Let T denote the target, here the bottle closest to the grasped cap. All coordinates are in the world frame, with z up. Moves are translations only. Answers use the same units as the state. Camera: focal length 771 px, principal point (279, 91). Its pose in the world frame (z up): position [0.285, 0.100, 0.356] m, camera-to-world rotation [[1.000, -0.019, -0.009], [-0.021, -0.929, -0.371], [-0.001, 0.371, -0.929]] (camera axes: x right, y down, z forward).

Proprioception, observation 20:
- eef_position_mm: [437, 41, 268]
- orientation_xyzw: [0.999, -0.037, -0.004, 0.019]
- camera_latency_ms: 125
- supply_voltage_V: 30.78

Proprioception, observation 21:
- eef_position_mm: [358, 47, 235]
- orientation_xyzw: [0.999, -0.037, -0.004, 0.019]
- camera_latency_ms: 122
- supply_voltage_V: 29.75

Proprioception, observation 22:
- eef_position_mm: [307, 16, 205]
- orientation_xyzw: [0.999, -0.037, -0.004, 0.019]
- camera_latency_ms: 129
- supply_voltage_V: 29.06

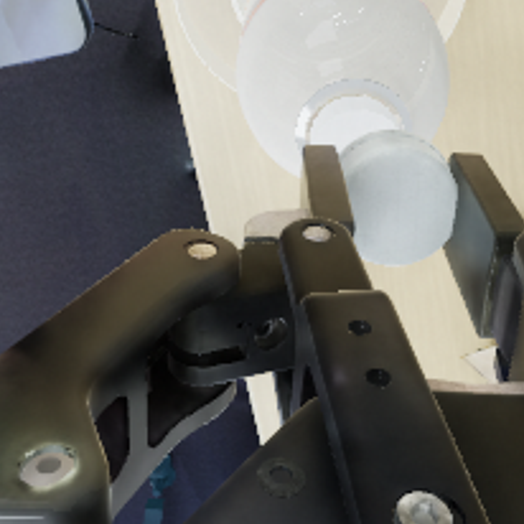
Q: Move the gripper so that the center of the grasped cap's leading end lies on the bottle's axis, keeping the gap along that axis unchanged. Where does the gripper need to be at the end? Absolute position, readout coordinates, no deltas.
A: [301, 18, 205]
